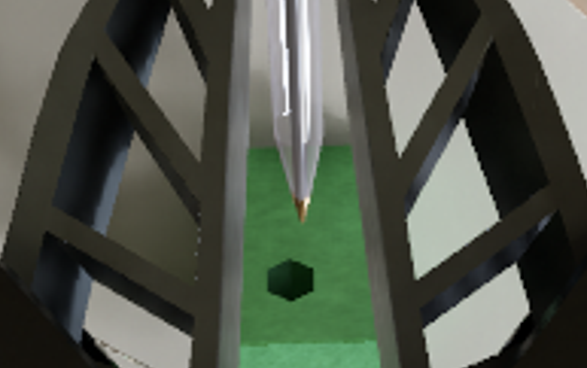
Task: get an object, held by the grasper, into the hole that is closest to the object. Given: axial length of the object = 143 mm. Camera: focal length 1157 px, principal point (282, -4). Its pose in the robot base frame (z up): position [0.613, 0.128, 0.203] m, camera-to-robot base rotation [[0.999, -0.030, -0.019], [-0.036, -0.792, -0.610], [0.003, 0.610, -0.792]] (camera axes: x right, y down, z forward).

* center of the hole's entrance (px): (290, 279)
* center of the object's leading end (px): (302, 221)
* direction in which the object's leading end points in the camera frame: [0.04, 0.78, 0.62]
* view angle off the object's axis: 41°
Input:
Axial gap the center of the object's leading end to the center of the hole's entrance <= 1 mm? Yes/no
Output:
no
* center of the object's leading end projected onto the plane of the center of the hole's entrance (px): (304, 288)
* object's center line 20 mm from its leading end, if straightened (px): (298, 124)
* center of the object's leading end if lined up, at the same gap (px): (287, 212)
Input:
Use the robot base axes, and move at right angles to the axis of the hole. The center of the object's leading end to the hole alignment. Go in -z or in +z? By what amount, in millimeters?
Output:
1.7 mm -z
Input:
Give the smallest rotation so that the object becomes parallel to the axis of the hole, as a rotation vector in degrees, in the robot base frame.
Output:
[-1, 0, 0]
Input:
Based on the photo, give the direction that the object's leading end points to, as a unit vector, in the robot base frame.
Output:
[0.00, -1.00, -0.01]
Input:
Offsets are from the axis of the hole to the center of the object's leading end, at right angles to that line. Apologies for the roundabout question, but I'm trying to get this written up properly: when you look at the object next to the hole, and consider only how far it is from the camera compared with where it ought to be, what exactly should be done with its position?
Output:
Move it farther from the camera
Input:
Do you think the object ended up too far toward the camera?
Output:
Yes
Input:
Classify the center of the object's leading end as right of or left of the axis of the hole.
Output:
right
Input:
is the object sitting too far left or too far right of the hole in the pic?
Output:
too far right
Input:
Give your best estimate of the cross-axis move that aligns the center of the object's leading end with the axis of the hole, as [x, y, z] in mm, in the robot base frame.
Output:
[-2.3, 0.0, -1.7]
